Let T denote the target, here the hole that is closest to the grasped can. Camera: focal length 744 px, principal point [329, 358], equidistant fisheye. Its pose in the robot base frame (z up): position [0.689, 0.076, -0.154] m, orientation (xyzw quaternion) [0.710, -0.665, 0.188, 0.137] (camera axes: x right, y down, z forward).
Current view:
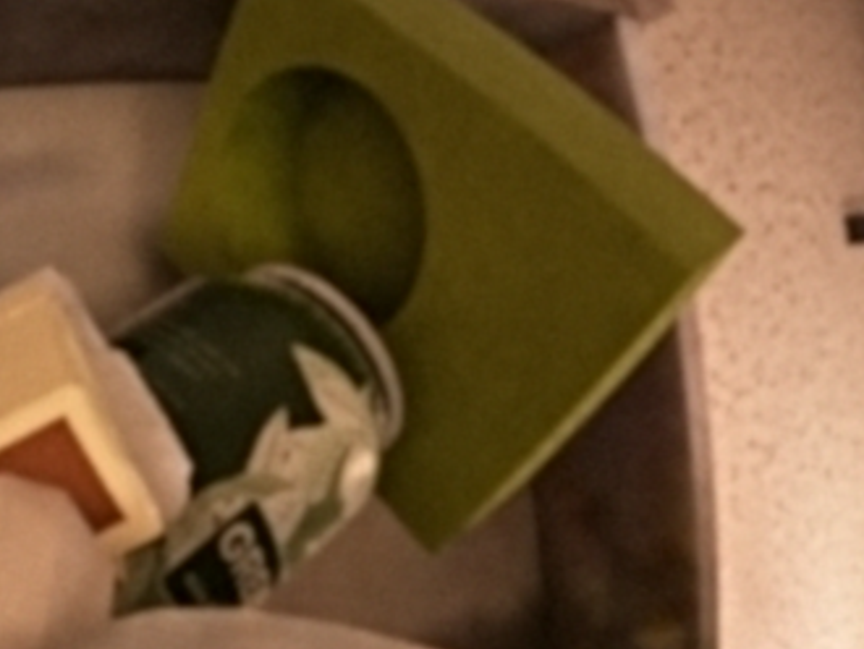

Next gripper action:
Tilt the grasped can's back end 13° up in the image and 6° towards the camera, pivoting on its leading end. Shift the grasped can 37 mm up in the image and 8 mm towards the camera. Then push it straight in.

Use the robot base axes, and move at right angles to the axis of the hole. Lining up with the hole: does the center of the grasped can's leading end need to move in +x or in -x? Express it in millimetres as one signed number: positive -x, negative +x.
-34

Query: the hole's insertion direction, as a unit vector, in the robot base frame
[0.39, -0.88, -0.27]

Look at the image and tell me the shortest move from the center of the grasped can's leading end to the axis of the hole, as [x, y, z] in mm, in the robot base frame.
[34.3, 12.8, 7.5]

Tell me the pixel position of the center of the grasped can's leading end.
[314, 362]

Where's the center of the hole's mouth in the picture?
[310, 207]

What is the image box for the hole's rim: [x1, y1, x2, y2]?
[220, 64, 426, 343]

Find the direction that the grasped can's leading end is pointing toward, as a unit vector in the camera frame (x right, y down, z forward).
[0.65, -0.52, 0.55]

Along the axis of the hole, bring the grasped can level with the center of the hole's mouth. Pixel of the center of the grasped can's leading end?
[336, 352]

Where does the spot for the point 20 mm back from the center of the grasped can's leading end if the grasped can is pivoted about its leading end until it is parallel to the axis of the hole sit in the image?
[253, 389]

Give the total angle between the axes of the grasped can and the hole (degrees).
14
